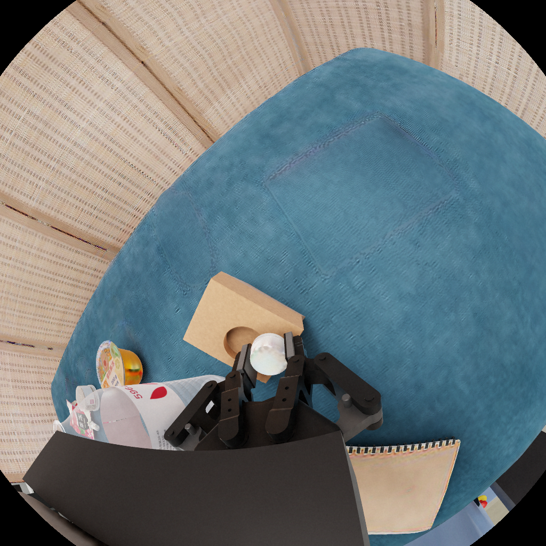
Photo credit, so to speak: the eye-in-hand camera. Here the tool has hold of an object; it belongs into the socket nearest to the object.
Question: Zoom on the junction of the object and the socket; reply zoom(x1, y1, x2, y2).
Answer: zoom(200, 290, 350, 440)
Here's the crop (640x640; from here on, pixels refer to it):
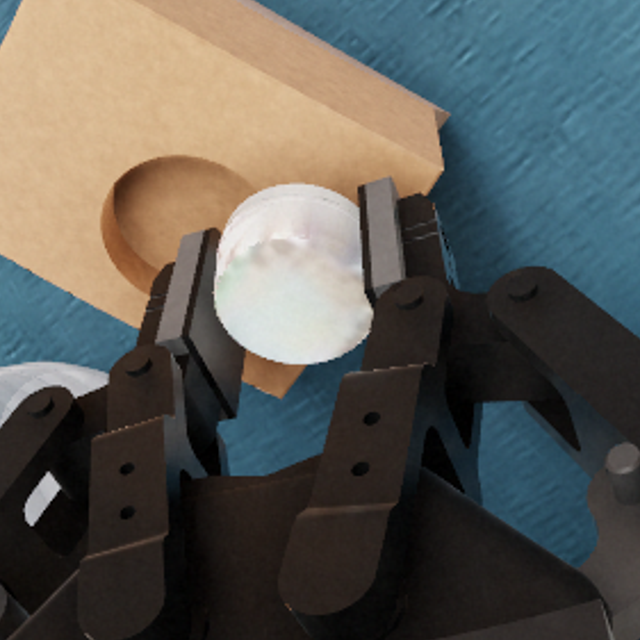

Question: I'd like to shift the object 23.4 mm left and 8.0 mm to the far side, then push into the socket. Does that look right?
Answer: No. Tilt the object's rear end 2 degrees to the near side, pivoting on its leading end. Then make that move, and slide it straight in.

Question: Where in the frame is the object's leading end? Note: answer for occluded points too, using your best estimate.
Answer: (299, 249)

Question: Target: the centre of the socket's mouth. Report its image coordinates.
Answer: (187, 235)

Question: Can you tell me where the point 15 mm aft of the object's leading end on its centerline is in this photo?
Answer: (296, 290)

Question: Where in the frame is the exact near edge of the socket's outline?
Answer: (203, 157)

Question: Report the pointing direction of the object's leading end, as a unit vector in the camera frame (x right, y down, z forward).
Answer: [0.03, -0.24, 0.97]

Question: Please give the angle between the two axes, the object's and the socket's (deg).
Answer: 3 degrees
